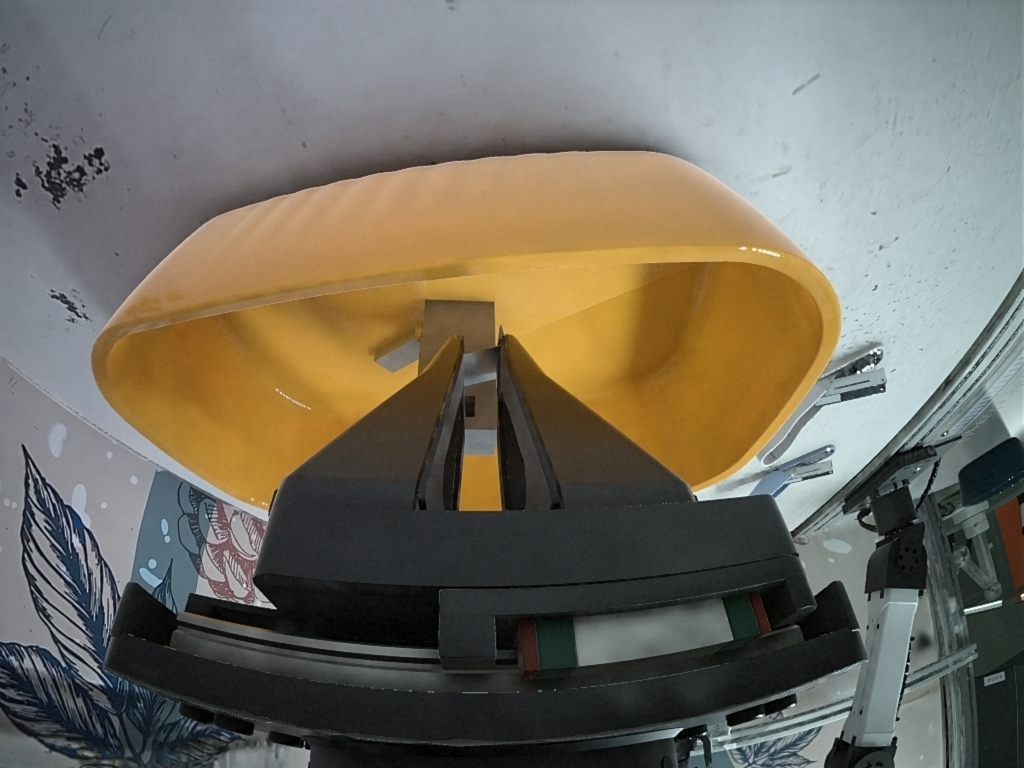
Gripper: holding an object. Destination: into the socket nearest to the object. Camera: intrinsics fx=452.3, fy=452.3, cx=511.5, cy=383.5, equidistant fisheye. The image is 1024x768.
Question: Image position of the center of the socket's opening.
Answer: (453, 405)
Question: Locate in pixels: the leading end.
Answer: (479, 373)
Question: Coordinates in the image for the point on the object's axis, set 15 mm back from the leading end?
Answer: (480, 355)
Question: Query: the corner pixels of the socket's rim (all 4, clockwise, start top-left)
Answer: (431, 394), (475, 395), (475, 417), (430, 415)
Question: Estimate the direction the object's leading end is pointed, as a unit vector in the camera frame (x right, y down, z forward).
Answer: [-0.09, 0.32, 0.94]
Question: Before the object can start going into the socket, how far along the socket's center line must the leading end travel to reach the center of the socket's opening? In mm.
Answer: 13.9 mm
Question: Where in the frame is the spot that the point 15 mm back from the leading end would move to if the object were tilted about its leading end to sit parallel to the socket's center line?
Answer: (482, 343)
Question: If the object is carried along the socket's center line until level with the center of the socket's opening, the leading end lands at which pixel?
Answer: (477, 396)
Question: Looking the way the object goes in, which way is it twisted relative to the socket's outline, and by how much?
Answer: Counterclockwise, 15°
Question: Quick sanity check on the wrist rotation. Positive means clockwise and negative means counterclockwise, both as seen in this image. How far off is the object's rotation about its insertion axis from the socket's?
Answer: -15°
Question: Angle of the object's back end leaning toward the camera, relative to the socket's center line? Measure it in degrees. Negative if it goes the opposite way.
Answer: 15
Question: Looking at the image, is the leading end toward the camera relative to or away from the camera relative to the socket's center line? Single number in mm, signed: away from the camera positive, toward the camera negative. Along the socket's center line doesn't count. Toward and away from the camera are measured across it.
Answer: 4.2
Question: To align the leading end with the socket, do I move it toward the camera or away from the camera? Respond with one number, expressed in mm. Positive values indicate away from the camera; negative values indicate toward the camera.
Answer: -4.2
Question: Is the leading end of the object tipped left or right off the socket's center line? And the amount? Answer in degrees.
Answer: right, 2 deg
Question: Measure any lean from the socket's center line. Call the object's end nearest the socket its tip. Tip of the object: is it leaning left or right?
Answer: Right.
